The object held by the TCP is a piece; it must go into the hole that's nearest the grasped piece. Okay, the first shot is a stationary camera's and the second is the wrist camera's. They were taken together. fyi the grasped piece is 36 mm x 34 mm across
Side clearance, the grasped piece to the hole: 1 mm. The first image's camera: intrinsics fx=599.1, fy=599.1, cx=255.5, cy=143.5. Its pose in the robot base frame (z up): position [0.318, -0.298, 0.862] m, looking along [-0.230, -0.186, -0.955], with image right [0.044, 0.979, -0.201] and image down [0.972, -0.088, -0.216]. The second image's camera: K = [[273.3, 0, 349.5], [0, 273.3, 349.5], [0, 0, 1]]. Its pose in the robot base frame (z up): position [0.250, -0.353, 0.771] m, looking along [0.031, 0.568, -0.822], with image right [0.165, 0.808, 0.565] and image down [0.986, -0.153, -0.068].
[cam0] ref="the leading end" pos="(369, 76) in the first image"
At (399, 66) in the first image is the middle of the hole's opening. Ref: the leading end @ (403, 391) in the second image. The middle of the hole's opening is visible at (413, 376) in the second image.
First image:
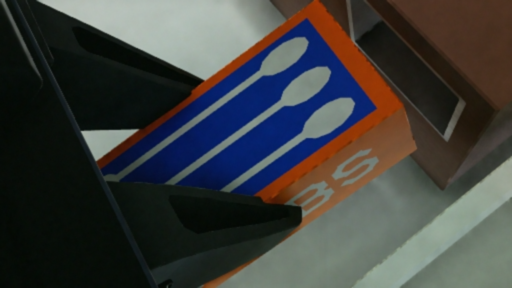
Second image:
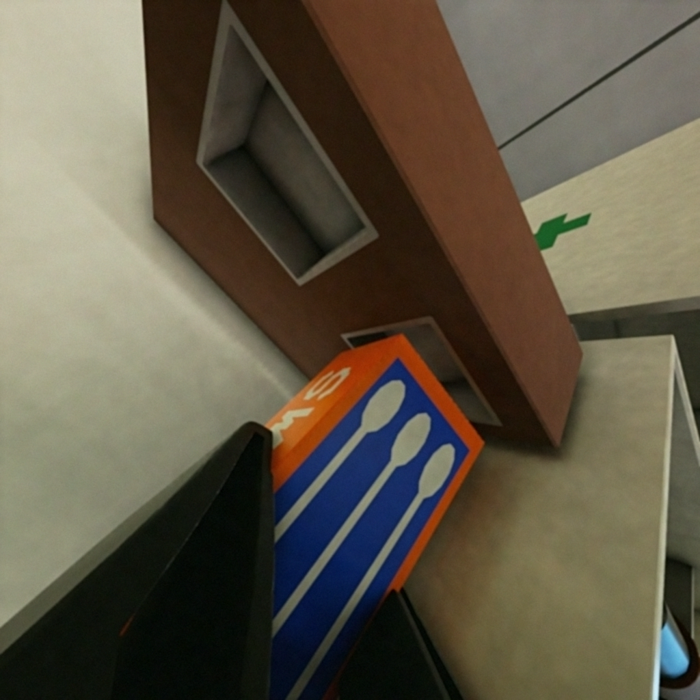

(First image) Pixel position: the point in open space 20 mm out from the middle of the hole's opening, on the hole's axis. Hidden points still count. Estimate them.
(339, 115)

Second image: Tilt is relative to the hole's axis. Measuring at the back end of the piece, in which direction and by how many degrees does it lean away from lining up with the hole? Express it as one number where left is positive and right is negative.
+6°

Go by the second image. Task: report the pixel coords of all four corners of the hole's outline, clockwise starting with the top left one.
(345, 338), (429, 322), (494, 421), (403, 408)

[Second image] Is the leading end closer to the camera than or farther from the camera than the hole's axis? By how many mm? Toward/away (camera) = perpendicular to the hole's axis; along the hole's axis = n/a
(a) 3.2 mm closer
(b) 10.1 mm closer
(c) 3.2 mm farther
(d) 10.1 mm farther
a

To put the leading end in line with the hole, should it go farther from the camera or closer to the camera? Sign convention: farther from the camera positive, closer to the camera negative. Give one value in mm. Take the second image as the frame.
+3.2

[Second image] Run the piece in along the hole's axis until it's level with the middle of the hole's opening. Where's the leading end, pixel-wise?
(415, 371)

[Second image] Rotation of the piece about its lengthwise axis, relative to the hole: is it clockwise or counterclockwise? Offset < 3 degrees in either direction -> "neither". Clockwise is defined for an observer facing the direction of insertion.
Counterclockwise

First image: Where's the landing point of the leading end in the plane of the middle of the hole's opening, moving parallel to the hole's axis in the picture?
(394, 57)

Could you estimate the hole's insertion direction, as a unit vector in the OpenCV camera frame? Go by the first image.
[0.77, -0.63, -0.02]

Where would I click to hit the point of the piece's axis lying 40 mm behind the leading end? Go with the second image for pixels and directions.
(305, 509)

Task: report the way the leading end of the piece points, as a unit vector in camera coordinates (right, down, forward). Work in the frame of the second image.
[0.65, -0.63, 0.42]

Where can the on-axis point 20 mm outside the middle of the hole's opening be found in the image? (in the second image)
(381, 427)

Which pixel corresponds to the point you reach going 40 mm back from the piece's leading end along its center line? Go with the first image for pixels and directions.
(244, 165)

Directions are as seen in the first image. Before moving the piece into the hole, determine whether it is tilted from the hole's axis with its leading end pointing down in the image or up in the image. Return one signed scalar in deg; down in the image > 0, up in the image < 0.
+4
